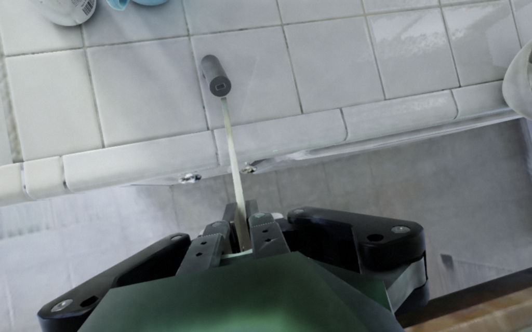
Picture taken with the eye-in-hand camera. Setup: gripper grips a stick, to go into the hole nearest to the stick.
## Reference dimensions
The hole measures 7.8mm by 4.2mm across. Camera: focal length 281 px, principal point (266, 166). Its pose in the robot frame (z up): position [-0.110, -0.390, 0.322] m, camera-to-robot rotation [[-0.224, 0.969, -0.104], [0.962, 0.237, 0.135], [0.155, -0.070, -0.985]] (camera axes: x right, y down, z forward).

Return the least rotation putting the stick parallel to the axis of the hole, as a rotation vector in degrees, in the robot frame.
[-1, -9, 5]
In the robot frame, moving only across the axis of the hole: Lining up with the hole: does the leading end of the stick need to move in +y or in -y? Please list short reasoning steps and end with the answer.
Move right ≈ 1.8 mm, along [-0.60, 0.79, 0.13]
Move away from the camera ≈ -9.1 mm, along [0.53, 0.52, -0.67]
y: 1.8 × 0.79 + -9.1 × 0.52 = -3.3 mm
Answer: -y
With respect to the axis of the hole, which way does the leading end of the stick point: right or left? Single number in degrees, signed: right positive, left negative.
8
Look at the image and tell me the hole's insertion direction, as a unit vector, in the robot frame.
[-0.60, -0.33, -0.73]
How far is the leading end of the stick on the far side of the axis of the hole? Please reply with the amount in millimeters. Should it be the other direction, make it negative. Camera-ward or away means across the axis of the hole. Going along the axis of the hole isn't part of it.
9.1
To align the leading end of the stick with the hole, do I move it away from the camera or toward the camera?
toward
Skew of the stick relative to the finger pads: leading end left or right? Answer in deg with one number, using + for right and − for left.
-1
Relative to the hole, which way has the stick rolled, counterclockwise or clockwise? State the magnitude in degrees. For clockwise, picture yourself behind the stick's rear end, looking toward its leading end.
Hard to tell from this view: somewhere between 14° clockwise and 31° counterclockwise. A closer look or another angle would help.
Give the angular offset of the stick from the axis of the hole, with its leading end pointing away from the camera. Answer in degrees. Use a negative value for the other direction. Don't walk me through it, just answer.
-6
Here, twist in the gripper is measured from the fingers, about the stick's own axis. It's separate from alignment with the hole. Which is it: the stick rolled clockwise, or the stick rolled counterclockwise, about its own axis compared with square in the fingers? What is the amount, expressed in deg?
Can't tell exactly from this view: somewhere between 11° clockwise and 34° counterclockwise. A closer look or another angle would help.
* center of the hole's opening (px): (220, 86)
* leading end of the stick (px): (223, 98)
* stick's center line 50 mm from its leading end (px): (229, 133)
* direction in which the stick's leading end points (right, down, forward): [-0.19, -0.72, 0.66]
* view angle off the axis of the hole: 24°
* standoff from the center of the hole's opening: 4.5 mm
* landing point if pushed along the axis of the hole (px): (222, 96)
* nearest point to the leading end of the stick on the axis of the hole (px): (221, 88)
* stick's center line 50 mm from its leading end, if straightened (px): (235, 125)
